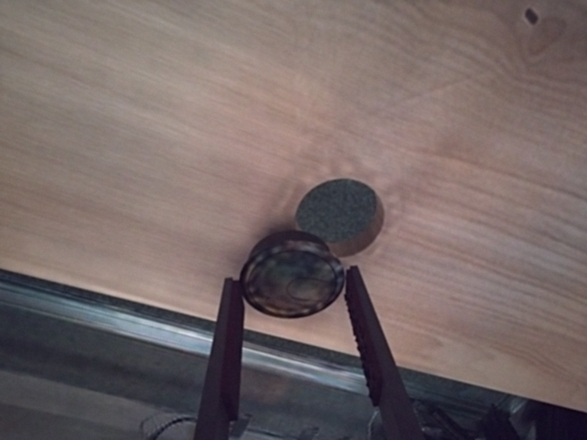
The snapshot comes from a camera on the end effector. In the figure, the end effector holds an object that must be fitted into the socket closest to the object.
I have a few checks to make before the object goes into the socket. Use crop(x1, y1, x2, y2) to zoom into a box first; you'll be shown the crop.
crop(150, 130, 440, 420)
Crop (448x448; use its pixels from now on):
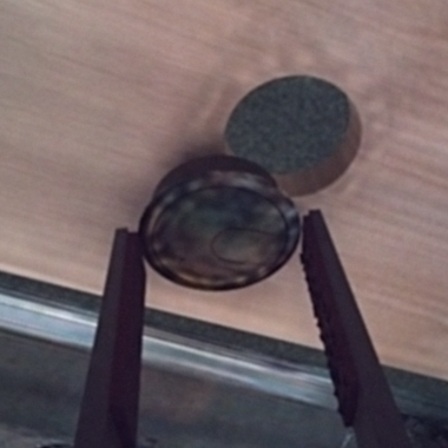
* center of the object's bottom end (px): (216, 207)
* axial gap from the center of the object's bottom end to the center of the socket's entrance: 10.1 mm
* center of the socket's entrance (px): (292, 140)
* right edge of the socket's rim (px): (362, 128)
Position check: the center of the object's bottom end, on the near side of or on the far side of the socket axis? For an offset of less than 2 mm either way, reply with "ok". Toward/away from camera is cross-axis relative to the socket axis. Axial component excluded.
far side
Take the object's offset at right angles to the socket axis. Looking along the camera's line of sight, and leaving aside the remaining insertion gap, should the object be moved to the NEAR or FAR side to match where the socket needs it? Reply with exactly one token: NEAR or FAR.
NEAR
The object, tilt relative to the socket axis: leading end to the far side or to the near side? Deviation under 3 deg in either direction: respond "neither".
near side
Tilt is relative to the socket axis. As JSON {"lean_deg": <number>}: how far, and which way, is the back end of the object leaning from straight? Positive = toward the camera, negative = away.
{"lean_deg": -6}
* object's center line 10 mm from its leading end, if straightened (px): (217, 226)
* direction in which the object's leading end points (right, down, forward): [-0.06, -0.56, 0.82]
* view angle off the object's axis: 41 deg
